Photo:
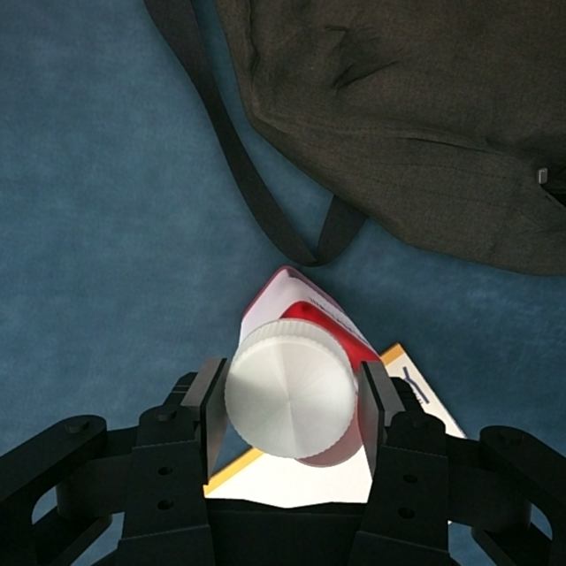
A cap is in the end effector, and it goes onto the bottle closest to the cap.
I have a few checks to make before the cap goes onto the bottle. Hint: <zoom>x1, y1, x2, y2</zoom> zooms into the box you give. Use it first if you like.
<zoom>170, 180, 470, 480</zoom>
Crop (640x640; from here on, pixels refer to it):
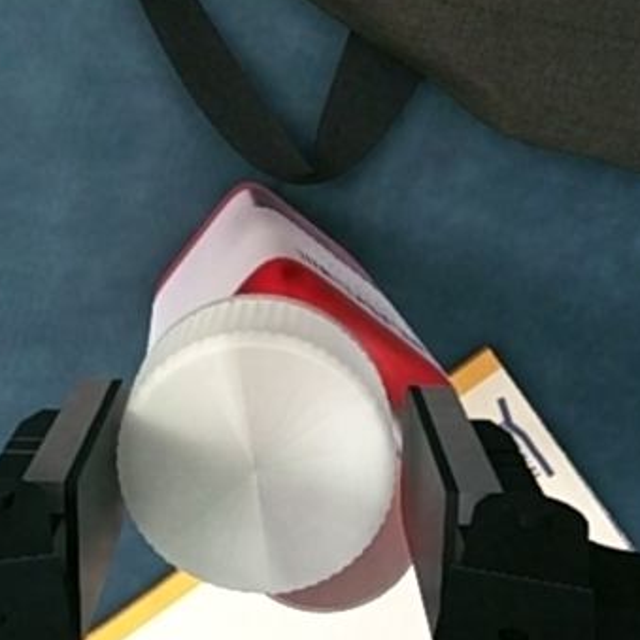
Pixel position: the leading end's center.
(260, 418)
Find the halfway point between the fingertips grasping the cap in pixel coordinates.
(263, 456)
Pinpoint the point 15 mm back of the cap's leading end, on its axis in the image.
(257, 458)
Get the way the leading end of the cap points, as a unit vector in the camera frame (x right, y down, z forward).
[0.04, -0.20, 0.98]
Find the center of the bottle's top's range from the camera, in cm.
18.0 cm
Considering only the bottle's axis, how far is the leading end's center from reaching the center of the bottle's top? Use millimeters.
6.2 mm
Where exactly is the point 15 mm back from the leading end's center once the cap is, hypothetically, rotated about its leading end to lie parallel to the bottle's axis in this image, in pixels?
(267, 454)
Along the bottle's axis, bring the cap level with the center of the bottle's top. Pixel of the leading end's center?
(257, 404)
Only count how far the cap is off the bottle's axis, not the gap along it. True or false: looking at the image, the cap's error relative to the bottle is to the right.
False
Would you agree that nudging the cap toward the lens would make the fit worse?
Yes
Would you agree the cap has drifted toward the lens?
Yes
